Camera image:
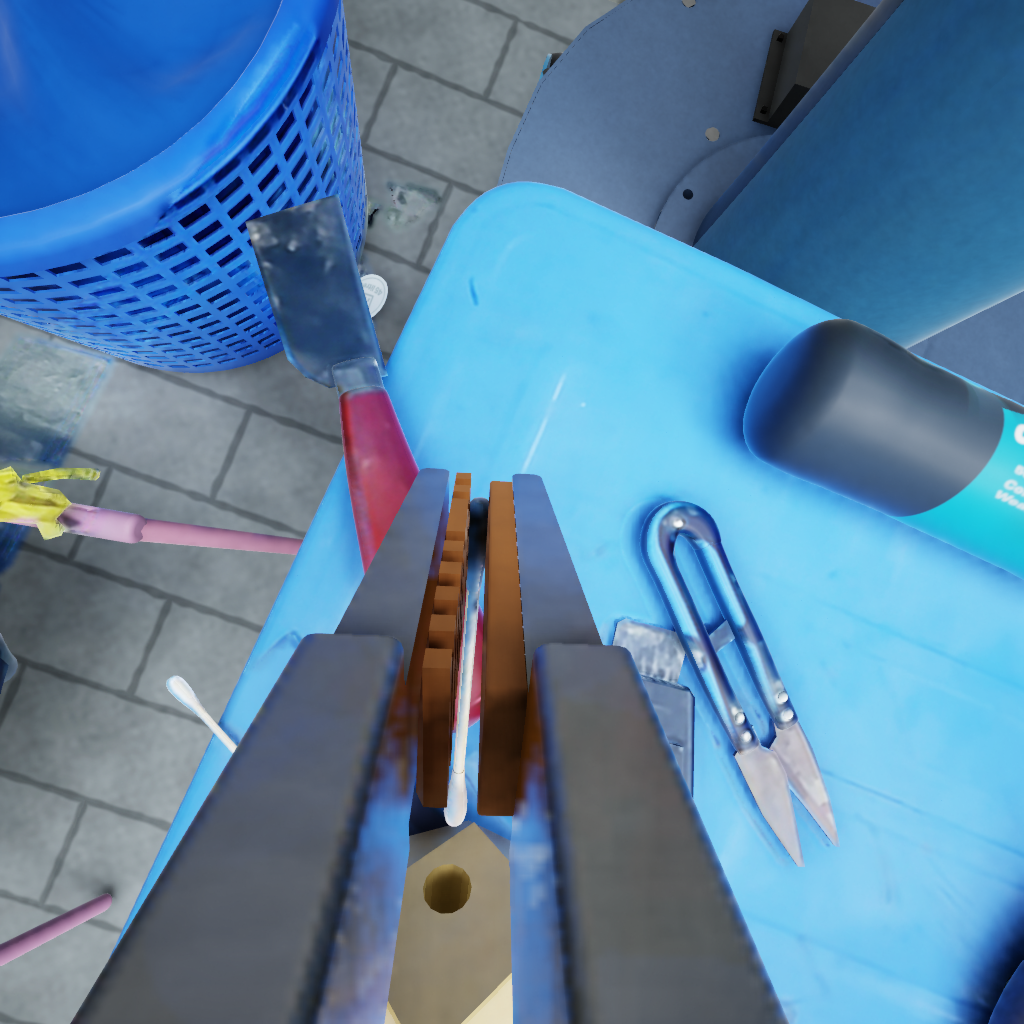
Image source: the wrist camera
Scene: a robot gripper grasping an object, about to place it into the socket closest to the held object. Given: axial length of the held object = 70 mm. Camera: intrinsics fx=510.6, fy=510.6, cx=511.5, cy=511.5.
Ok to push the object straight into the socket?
Not yet. Tilt the object's tail end 7.2° away from the camera, pivoting on its leading end. Then push it straight in.
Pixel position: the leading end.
(454, 821)
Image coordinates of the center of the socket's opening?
(447, 887)
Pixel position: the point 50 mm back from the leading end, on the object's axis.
(470, 614)
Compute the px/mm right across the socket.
4.7
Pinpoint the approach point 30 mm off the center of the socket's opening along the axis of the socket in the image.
(457, 776)
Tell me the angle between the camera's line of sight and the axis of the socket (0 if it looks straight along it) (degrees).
36.1°
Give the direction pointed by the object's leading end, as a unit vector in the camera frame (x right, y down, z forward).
[-0.10, 0.91, 0.41]
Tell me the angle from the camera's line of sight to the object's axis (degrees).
34.1°
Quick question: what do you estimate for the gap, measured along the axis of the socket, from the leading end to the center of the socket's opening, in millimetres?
20.5 mm
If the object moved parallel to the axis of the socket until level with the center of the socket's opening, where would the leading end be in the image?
(447, 895)
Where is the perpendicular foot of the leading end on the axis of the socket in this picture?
(453, 813)
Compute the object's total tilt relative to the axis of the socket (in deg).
7.2°
